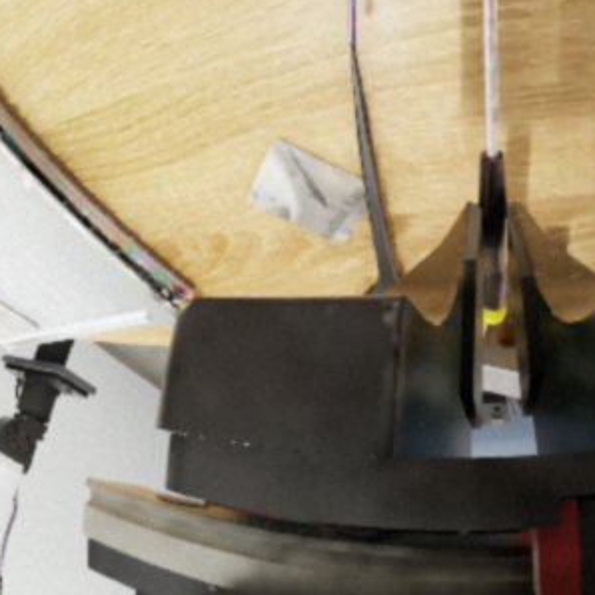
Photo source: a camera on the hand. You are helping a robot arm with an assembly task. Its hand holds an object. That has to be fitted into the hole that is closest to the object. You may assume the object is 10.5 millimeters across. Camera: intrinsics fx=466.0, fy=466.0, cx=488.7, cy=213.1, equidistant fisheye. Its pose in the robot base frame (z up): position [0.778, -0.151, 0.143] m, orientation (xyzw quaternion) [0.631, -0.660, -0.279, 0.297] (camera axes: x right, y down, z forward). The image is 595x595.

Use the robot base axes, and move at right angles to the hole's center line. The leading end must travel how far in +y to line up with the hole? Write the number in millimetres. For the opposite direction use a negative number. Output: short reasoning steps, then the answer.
Move right ≈ 6.2 mm, along [0.00, -1.00, 0.04]
Move away from the camera ≈ -5.9 mm, along [0.00, -0.04, -1.00]
y: 6.2 × -1.0 + -5.9 × -0.04 = -6.0 mm
So: -6.0

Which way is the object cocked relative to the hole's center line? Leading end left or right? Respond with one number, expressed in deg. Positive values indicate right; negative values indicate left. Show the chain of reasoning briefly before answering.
Leading end at (493, 315)
50 mm back along its center line: (492, 238)
If it were straight, that would be at (490, 239)
The difference has a component of 2.6 px right
At about 3.05 px/mm, that's 2.6 / 3.05 = 0.9 mm
Its rear end leans asin(0.9 / 50) = 1° that way, so its leading end points left
So: -1

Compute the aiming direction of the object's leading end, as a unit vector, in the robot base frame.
[-1.00, 0.02, 0.01]

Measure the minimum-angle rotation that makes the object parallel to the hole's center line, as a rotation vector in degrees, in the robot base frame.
[0, 0, 1]

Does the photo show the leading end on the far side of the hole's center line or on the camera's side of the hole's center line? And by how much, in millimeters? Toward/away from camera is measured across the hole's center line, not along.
Far side, 5.9 mm

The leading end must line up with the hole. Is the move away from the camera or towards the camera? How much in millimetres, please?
Towards, 5.9 mm

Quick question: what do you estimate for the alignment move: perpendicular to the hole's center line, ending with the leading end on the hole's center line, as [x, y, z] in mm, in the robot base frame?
[0.0, -6.0, 6.2]

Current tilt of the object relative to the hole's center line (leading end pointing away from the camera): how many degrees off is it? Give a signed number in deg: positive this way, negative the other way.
0

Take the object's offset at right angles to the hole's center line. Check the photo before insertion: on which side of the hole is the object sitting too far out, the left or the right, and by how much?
The left, 6.2 mm
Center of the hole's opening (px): (508, 334)
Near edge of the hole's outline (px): (508, 347)
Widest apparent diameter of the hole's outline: 28 px
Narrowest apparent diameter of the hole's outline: 24 px
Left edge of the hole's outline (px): (494, 334)
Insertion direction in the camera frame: [0.03, 0.67, 0.74]
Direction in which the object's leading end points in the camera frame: [0.01, 0.67, 0.74]
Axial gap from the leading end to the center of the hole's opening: 6.2 mm
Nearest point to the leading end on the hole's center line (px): (508, 327)
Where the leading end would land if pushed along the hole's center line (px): (493, 322)
